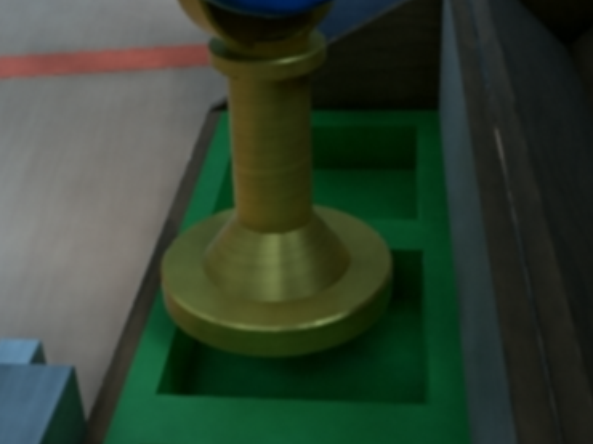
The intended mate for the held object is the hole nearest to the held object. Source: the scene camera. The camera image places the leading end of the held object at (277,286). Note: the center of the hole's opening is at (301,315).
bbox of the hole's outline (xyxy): [153, 245, 432, 405]
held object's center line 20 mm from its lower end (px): (273,187)
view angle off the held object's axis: 55.3°
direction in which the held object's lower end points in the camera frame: [0.04, 0.87, 0.50]
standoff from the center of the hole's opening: 3.7 mm
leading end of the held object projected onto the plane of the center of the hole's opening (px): (278,303)

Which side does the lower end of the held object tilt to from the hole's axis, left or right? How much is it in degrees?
0.9° left

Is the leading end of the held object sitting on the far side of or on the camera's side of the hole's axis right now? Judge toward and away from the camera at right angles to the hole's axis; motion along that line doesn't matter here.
far side

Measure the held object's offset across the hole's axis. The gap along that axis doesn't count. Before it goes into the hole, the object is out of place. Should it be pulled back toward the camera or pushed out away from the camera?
Pulled back

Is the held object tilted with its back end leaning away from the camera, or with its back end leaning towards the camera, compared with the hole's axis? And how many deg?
0.7° away

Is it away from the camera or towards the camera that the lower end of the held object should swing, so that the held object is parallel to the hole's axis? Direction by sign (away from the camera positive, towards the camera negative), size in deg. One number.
+0.7
